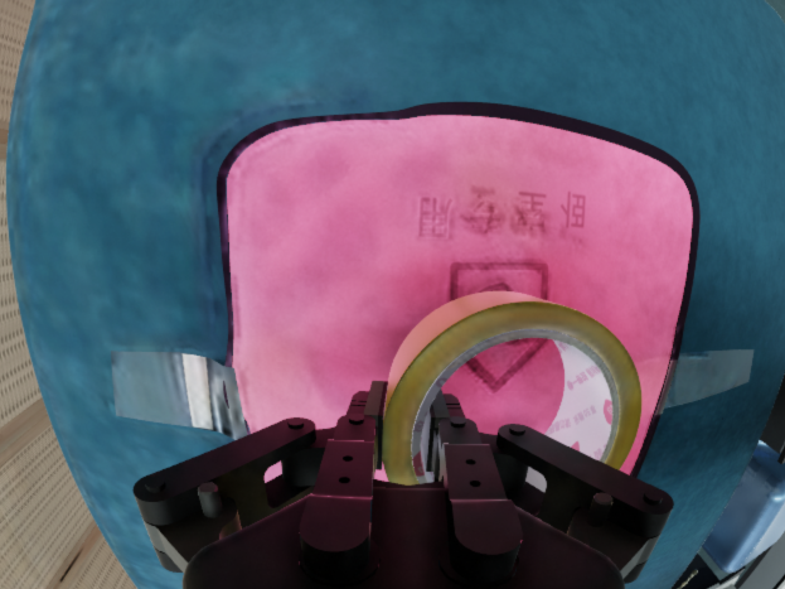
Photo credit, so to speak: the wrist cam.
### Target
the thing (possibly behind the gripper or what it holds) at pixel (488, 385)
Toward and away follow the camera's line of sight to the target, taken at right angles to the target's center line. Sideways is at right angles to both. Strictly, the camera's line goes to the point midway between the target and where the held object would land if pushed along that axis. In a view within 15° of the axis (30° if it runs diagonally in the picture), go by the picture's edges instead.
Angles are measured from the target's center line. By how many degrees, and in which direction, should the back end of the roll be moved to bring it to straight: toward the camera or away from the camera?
9°, away from the camera
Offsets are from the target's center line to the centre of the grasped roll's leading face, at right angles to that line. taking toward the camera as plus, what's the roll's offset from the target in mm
+13.7 mm
